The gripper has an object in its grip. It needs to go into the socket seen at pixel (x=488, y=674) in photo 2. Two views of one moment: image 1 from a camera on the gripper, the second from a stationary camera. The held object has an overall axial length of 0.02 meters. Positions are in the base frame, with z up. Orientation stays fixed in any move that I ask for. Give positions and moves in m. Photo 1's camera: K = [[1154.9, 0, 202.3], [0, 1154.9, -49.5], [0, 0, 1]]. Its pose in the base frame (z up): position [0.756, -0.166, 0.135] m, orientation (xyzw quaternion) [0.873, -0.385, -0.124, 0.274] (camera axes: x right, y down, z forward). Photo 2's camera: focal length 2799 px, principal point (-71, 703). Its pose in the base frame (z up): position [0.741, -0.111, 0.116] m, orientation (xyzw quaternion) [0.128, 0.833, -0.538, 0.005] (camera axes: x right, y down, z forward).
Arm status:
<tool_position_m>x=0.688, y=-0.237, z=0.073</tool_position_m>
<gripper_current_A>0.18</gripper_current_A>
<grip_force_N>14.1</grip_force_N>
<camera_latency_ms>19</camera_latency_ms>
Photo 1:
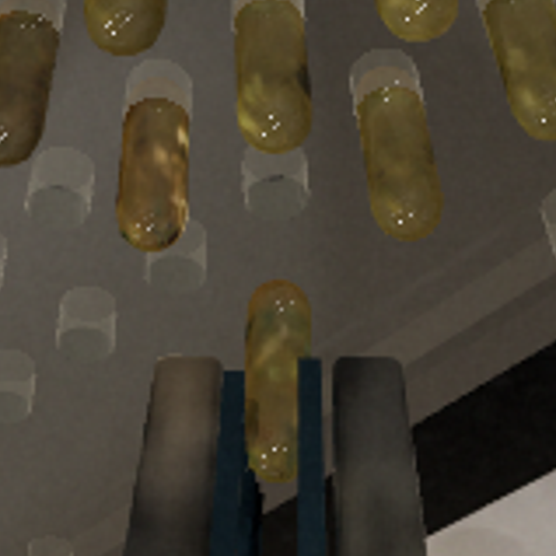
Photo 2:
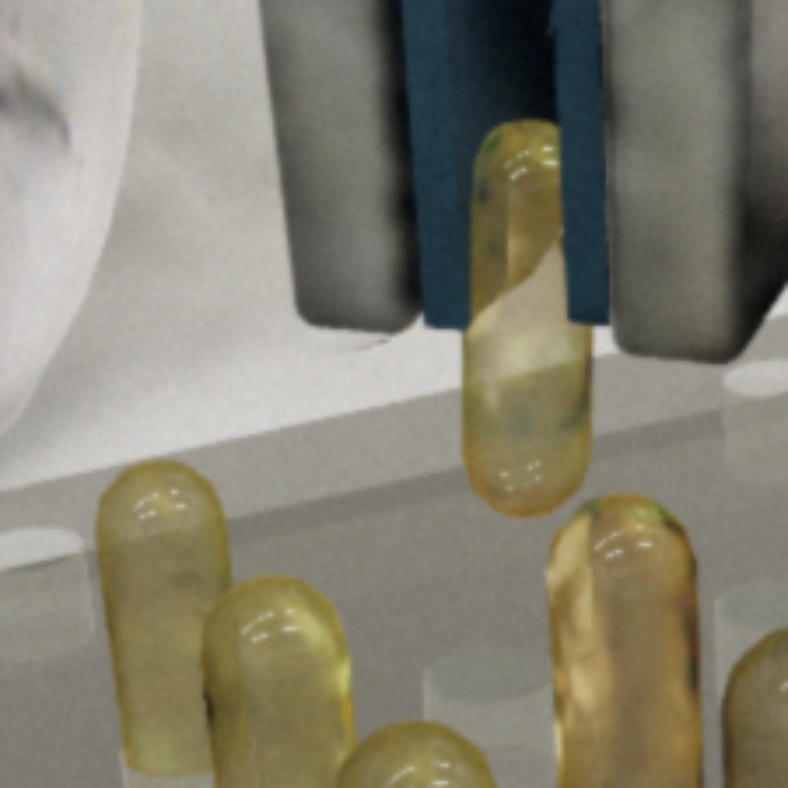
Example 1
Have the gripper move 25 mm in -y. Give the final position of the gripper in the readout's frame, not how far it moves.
x=0.688, y=-0.262, z=0.073
